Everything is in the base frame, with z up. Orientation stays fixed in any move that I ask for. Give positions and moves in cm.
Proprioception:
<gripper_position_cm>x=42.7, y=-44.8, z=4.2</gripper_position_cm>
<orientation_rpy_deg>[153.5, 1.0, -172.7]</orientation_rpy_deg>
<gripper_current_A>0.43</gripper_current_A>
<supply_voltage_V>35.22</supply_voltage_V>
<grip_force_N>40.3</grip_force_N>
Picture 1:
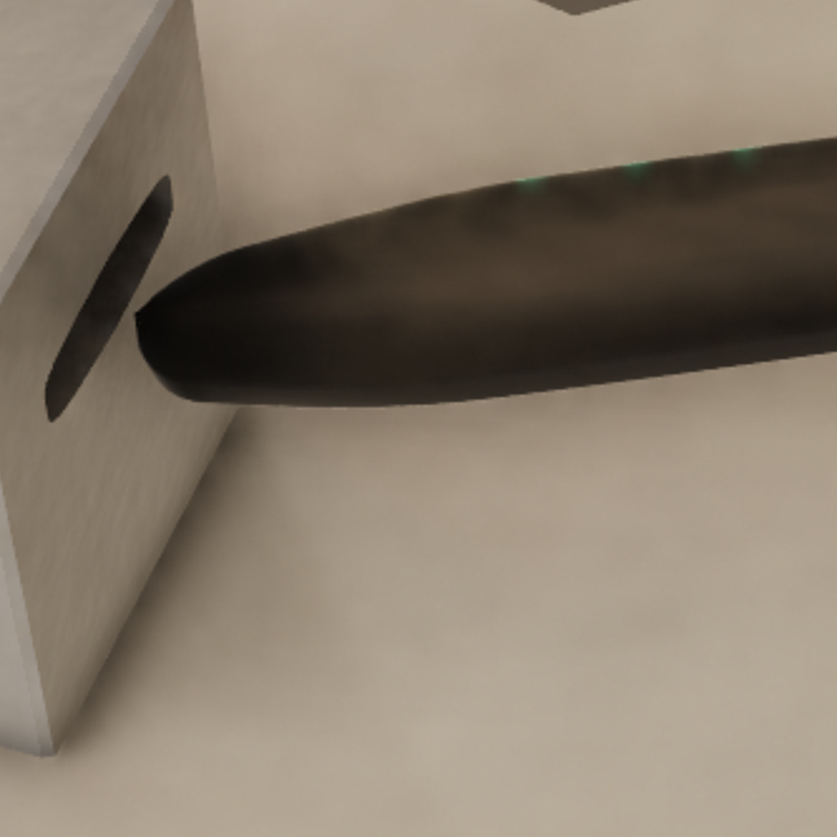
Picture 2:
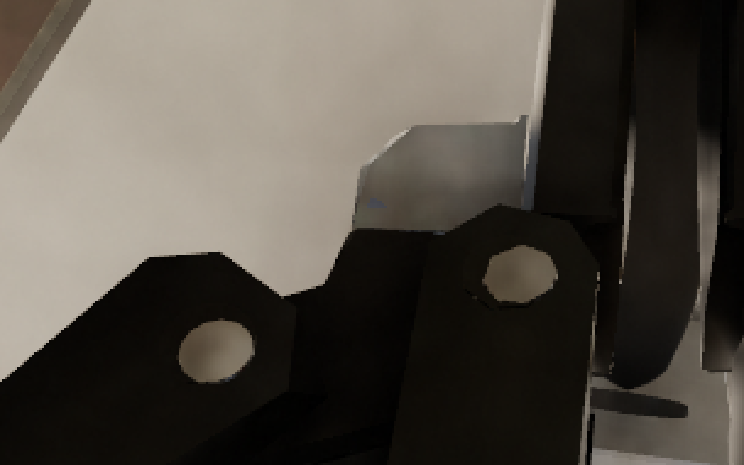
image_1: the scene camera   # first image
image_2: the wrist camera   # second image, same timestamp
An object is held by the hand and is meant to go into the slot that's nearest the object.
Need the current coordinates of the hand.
x=42.7, y=-44.8, z=4.2
